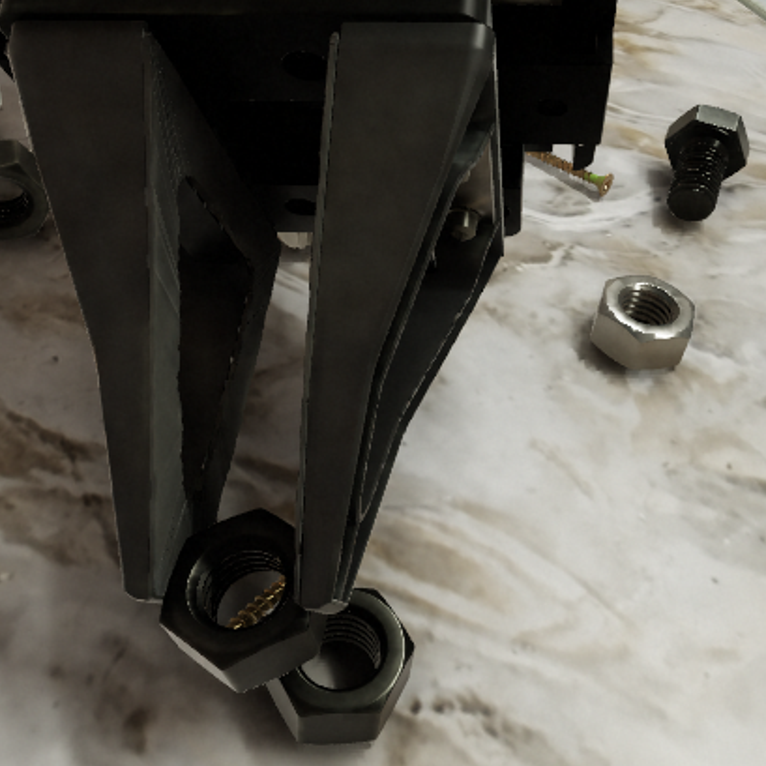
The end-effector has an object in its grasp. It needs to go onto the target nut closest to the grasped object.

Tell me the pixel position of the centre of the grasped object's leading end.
(259, 613)

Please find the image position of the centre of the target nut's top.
(340, 645)

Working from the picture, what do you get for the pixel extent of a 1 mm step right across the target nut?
6.5

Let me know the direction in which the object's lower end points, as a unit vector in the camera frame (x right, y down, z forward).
[0.03, 0.63, 0.77]

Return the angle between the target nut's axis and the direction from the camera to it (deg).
27 deg

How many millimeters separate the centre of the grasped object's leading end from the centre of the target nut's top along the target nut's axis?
6.6 mm

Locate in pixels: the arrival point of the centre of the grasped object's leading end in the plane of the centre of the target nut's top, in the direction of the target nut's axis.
(260, 634)

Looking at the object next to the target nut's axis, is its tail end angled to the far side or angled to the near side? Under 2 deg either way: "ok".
Near side

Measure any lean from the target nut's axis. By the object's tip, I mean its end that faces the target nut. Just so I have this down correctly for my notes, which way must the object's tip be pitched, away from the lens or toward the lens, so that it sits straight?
Toward

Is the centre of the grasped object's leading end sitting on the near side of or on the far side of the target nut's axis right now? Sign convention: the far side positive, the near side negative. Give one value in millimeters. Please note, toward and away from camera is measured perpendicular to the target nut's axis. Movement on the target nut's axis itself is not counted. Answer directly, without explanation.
2.5

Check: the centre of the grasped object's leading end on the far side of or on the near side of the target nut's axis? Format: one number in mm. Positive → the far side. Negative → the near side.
2.5
